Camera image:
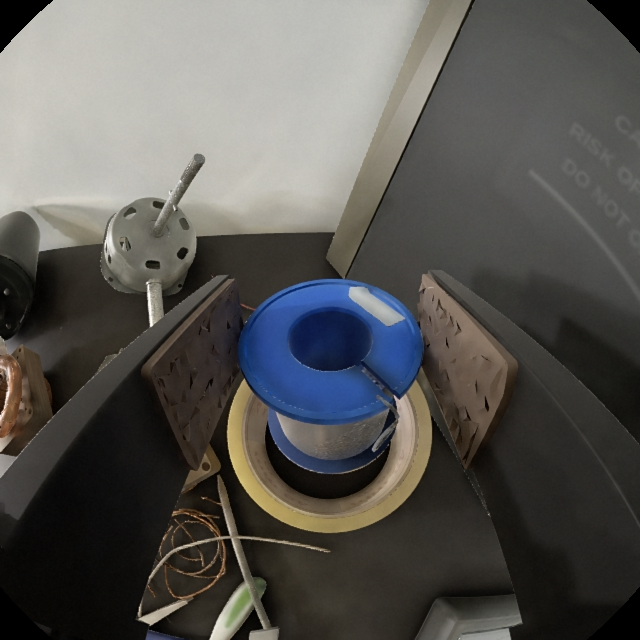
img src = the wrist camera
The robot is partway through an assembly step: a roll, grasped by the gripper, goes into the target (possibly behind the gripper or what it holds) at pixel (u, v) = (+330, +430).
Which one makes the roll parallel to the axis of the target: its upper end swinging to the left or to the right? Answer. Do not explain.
right
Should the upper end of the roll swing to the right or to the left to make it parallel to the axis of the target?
right
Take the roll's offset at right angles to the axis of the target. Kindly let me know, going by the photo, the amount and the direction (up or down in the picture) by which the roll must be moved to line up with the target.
Down, 5.1 mm
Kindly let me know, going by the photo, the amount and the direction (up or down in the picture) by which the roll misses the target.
Up, 5.1 mm
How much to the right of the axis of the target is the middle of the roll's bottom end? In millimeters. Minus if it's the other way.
0.4
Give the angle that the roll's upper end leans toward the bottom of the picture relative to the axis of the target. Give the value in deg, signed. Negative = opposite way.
-18.9
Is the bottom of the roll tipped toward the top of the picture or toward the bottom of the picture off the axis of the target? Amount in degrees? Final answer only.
18.9° down
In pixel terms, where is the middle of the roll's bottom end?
(332, 412)
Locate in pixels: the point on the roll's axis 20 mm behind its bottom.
(331, 384)
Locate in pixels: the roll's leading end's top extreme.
(332, 361)
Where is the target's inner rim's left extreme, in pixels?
(244, 428)
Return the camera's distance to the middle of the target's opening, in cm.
13.4 cm
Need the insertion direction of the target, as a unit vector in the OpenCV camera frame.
[0.01, 0.45, 0.89]
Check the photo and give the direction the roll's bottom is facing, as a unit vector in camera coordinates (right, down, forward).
[0.05, 0.71, 0.70]
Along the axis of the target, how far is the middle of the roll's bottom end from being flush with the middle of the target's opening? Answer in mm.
Hard to tell when looking along the axis: about 21 to 35 mm. A look from the side would settle it.
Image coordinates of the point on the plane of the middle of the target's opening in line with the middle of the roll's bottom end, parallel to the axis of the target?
(331, 419)
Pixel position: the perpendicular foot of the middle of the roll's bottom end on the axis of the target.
(331, 425)
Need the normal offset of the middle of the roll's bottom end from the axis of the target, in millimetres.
5.2
